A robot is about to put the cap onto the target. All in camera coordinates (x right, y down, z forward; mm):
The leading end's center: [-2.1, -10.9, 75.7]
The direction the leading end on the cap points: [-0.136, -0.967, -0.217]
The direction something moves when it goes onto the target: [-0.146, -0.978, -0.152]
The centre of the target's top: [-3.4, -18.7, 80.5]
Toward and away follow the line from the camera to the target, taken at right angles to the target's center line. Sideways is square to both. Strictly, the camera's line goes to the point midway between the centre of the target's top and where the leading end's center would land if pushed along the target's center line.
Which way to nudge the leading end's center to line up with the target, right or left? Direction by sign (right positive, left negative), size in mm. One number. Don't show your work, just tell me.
0
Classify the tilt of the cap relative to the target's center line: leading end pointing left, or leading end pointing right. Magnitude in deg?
0°
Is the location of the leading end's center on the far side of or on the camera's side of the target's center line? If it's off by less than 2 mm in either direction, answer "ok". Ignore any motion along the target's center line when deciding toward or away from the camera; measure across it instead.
Camera's side
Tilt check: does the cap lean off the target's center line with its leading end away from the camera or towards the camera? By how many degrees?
Towards, 4°
